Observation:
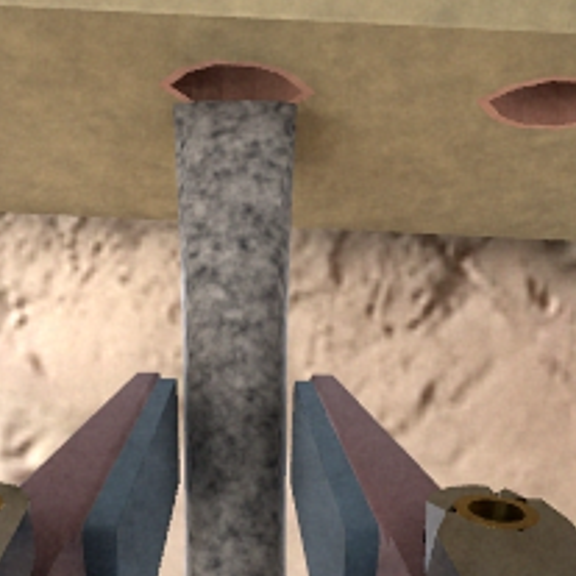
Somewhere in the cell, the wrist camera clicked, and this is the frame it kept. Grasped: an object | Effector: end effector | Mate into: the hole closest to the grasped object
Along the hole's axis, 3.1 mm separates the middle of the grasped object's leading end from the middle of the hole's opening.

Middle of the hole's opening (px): [236, 88]
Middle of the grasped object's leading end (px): [234, 103]
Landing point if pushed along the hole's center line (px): [235, 88]
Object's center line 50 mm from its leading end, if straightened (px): [220, 358]

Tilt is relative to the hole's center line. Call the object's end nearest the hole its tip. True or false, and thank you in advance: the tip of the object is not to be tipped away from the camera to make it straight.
True

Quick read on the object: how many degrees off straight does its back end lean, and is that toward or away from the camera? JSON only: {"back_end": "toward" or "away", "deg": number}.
{"back_end": "toward", "deg": 4}

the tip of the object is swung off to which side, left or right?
left

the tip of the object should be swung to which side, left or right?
right
